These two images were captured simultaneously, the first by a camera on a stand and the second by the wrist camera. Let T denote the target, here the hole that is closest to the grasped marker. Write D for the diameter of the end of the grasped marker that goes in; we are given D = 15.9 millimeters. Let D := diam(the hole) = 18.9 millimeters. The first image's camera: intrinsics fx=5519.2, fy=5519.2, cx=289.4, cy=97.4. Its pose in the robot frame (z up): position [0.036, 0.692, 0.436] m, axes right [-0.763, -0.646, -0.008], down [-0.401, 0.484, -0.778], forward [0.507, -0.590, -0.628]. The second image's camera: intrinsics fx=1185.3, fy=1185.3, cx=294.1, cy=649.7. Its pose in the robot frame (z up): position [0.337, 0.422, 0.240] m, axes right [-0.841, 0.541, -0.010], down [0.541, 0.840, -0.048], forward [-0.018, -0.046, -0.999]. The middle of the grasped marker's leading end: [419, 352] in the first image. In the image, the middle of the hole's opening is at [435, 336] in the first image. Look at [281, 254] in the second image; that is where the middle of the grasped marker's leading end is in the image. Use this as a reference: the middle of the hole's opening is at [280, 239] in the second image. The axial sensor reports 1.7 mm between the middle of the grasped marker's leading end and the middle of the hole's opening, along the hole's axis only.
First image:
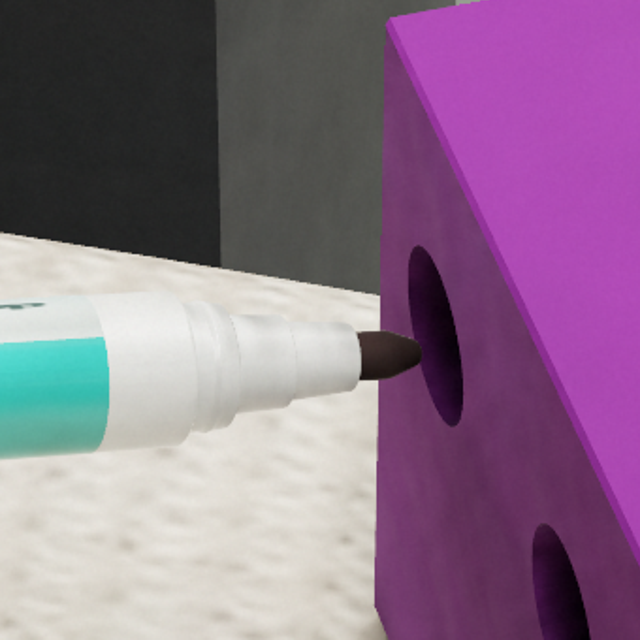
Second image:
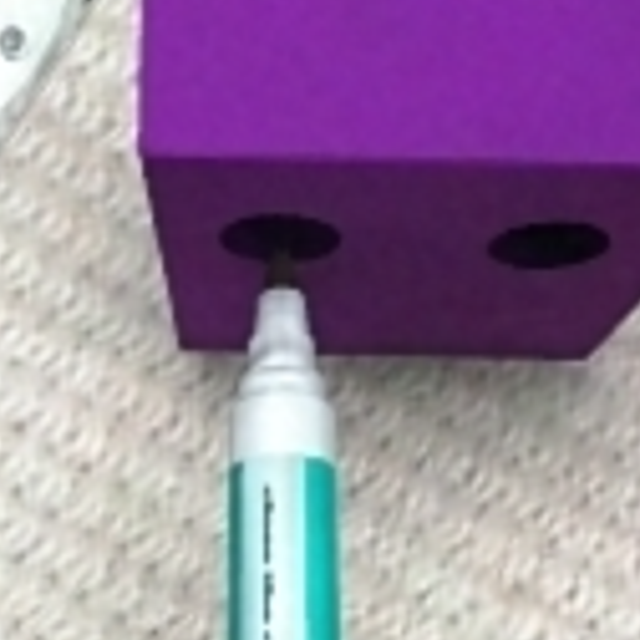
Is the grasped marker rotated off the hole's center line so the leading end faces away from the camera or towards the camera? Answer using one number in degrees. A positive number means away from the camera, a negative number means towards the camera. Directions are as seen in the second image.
11

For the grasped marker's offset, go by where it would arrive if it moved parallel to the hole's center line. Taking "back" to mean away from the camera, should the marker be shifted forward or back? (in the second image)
forward

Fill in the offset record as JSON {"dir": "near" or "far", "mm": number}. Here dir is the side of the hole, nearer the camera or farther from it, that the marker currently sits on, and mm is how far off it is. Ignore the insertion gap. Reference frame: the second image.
{"dir": "far", "mm": 1.7}

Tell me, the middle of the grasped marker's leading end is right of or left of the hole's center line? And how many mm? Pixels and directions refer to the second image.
right, 0.1 mm

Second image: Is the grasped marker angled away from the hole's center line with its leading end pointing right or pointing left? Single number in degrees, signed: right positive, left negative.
-1

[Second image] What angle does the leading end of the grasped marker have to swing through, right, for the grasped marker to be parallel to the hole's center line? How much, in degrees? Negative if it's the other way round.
1
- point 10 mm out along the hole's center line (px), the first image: [341, 354]
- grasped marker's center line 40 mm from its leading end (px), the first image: [47, 376]
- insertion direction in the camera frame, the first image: [0.96, -0.18, 0.21]
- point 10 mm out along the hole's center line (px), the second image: [279, 304]
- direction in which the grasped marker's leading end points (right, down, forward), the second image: [-0.01, -0.97, 0.24]
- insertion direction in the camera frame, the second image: [0.01, -1.00, 0.05]
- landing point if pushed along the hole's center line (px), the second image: [281, 244]
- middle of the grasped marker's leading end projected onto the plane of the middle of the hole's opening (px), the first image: [435, 349]

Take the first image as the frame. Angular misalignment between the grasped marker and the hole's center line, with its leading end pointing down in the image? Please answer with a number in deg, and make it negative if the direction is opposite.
7

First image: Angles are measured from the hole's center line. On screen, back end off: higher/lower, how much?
Higher, 7°

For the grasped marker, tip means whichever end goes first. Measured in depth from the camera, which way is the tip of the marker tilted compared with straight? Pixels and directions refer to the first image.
Away from the camera
